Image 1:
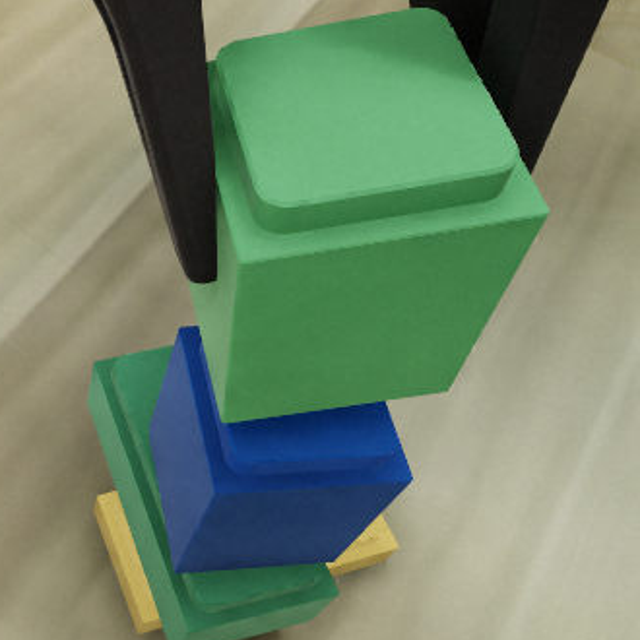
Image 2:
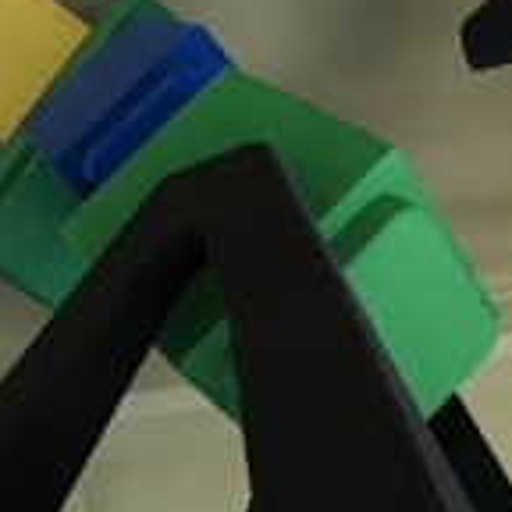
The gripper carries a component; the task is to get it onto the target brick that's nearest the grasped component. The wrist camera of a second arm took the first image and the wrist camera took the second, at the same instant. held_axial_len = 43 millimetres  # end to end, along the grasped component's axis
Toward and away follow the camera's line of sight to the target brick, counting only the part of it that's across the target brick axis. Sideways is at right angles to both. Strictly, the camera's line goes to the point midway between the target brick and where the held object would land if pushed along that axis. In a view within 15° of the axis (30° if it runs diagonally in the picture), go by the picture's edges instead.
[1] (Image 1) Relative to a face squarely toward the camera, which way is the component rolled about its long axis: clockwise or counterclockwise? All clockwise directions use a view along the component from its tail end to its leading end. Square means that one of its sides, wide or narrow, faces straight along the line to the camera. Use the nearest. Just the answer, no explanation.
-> counterclockwise

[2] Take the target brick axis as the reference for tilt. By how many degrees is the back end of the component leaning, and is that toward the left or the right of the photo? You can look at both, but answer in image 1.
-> 7°, toward the left.

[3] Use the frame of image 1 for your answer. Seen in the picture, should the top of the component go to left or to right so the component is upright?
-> right

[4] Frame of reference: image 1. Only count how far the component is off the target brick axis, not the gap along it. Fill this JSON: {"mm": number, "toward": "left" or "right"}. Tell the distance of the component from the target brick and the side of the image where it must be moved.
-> {"mm": 3.8, "toward": "right"}

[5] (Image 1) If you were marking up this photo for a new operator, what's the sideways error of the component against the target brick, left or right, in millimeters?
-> Left, 3.8 mm

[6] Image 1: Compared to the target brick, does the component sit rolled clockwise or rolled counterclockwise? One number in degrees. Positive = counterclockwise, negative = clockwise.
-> 0

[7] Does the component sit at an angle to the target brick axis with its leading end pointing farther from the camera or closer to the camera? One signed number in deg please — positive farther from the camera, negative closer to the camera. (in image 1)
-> 6

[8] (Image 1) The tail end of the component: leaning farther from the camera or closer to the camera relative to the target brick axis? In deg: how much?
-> closer, 6°

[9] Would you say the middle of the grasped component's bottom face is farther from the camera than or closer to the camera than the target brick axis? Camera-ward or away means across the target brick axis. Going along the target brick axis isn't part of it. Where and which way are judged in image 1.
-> farther
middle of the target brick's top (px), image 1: (298, 384)
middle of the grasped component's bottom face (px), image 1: (304, 319)
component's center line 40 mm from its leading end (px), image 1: (352, 120)
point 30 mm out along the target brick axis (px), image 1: (366, 265)
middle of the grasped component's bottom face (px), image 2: (207, 216)
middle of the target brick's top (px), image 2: (200, 171)
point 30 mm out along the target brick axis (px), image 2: (277, 220)
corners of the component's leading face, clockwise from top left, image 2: (56, 226), (226, 61), (337, 208), (191, 354)
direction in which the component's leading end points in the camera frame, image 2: [-0.50, -0.40, 0.77]
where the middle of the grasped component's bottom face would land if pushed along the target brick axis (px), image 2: (183, 197)
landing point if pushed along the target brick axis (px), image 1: (284, 360)

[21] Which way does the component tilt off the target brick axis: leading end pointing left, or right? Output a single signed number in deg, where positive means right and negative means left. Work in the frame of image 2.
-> -7

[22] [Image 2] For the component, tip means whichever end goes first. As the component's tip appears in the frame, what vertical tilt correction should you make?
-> Tip tilted down

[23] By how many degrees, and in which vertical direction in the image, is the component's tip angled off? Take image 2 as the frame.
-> 7° up
